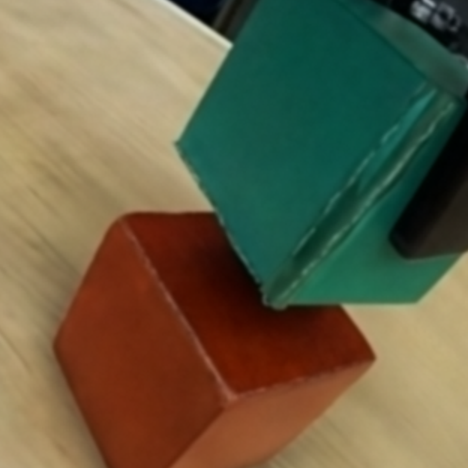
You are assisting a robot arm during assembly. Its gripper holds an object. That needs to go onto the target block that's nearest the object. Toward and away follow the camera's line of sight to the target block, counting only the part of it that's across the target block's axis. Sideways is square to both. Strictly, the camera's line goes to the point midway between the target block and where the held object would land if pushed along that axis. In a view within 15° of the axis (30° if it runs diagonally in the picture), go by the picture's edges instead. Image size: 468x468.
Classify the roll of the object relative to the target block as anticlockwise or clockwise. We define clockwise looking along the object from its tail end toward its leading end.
clockwise
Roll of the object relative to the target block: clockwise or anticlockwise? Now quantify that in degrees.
6.3 degrees clockwise
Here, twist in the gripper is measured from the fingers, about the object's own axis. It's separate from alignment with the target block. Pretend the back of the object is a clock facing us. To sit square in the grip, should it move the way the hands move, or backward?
It should move the way the hands move, 1.6°.
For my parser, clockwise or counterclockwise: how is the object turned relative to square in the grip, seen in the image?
counterclockwise
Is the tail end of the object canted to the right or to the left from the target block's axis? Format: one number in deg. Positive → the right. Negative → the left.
1.2
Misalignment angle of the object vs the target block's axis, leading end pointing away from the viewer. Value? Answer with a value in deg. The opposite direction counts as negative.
-1.0
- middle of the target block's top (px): (255, 286)
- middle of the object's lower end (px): (297, 226)
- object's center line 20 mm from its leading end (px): (352, 152)
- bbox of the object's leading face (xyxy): [167, 143, 417, 311]
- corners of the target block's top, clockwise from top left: (114, 209), (270, 208), (383, 357), (230, 402)
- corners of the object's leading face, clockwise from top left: (167, 143), (316, 171), (417, 308), (267, 311)
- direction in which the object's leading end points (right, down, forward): [-0.39, 0.68, 0.62]
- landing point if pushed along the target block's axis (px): (255, 284)
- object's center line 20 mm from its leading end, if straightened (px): (350, 152)
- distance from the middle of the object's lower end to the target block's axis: 0.5 mm
